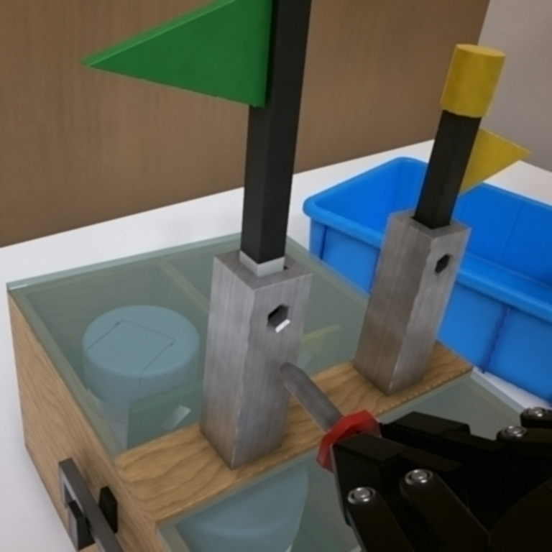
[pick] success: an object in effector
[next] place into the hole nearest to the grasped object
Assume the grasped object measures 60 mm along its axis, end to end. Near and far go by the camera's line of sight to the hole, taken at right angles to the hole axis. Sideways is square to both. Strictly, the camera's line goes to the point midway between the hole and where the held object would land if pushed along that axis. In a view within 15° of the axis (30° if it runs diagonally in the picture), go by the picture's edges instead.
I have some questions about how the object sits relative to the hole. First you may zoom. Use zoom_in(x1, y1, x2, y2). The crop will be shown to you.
zoom_in(160, 260, 370, 470)
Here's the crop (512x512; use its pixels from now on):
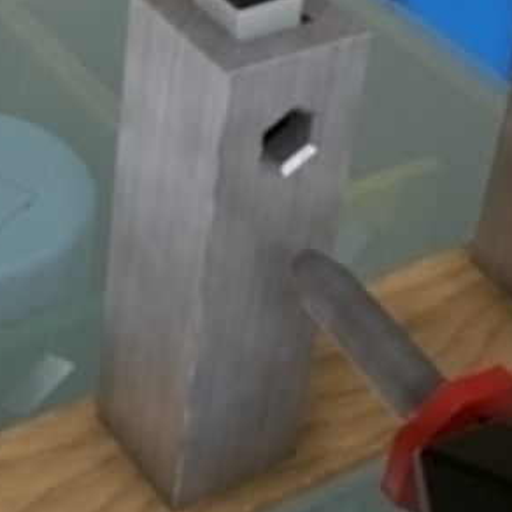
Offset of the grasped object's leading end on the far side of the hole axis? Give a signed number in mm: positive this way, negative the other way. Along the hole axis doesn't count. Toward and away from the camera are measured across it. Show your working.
Leading end at [302, 259], hole at [289, 141]
Gap along the axis ≈ 12.9 mm
Pushed straight in, it lands at [233, 193]
Its miss has a component of 6.2 px nearer to the camera
Scale that way ≈ 5.48 px/mm
Offset = 6.2 / 5.48 = 1.1 mm
Answer: -1.1
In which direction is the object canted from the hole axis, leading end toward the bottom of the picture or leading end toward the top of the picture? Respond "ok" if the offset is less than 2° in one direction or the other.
up
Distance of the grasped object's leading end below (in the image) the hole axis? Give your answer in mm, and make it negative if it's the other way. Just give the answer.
8.6
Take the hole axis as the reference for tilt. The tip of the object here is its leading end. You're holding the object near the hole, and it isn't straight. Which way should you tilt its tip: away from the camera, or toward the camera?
toward
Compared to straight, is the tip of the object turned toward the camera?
No
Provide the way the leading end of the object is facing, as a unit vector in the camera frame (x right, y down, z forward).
[-0.52, -0.51, 0.69]
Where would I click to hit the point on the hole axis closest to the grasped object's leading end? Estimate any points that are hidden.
[360, 204]
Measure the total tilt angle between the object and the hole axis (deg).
5
